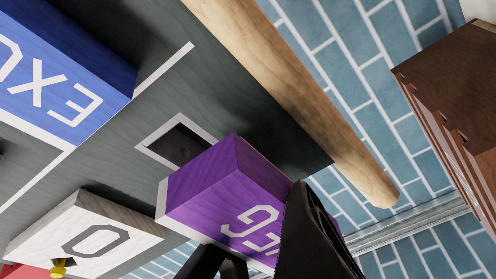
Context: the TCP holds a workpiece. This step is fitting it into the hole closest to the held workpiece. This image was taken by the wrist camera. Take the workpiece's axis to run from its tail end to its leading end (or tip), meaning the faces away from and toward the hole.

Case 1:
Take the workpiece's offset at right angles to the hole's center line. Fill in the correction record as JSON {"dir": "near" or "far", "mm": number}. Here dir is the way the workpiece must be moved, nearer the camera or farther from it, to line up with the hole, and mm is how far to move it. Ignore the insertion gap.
{"dir": "near", "mm": 1}
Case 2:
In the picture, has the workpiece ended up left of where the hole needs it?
No
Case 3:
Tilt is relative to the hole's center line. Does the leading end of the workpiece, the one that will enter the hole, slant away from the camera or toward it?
away
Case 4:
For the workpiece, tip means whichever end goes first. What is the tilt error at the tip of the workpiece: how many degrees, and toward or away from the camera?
3° away from the camera
